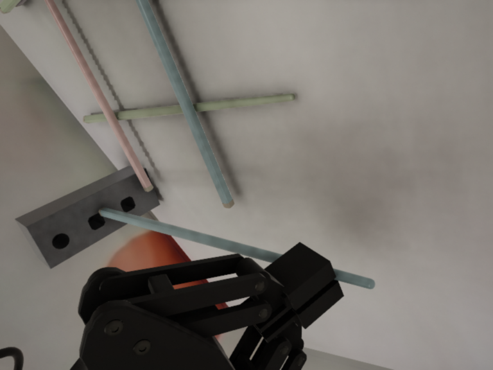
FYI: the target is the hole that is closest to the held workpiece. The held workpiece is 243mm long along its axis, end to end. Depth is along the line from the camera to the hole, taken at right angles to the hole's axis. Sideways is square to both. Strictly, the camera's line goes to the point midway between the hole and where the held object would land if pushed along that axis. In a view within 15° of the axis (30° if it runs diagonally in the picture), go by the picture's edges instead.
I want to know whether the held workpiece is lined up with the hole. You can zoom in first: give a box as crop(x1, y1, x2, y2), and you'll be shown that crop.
crop(50, 140, 150, 240)
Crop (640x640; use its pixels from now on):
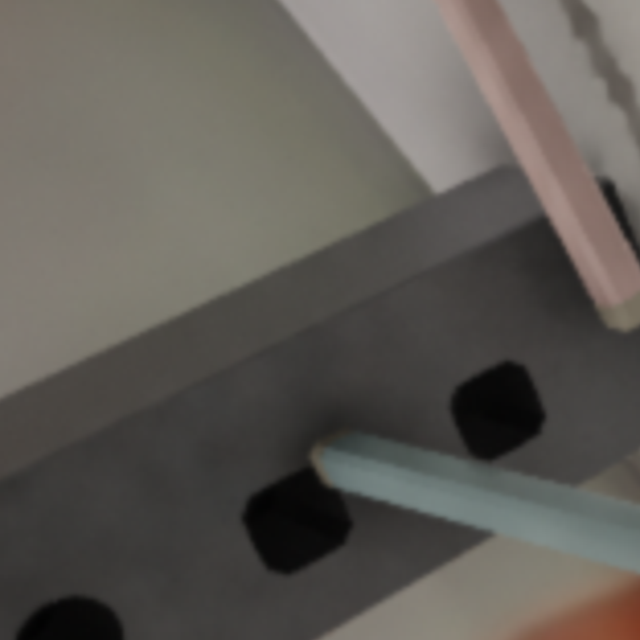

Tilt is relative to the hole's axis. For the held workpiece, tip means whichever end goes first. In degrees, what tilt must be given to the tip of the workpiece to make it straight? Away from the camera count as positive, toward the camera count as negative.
-4°

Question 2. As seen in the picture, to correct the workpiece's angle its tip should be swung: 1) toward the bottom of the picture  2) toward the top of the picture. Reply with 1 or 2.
2

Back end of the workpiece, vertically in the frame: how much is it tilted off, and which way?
2°, up
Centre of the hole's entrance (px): x=298, y=520
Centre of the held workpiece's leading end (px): x=337, y=457
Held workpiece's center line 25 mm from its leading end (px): x=411, y=477
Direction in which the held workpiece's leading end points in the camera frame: [-0.69, -0.04, 0.72]
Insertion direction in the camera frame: [-0.72, -0.10, 0.69]
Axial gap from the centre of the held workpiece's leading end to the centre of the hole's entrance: 1.0 mm
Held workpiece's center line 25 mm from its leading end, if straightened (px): x=420, y=487
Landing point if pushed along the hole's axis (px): x=334, y=456
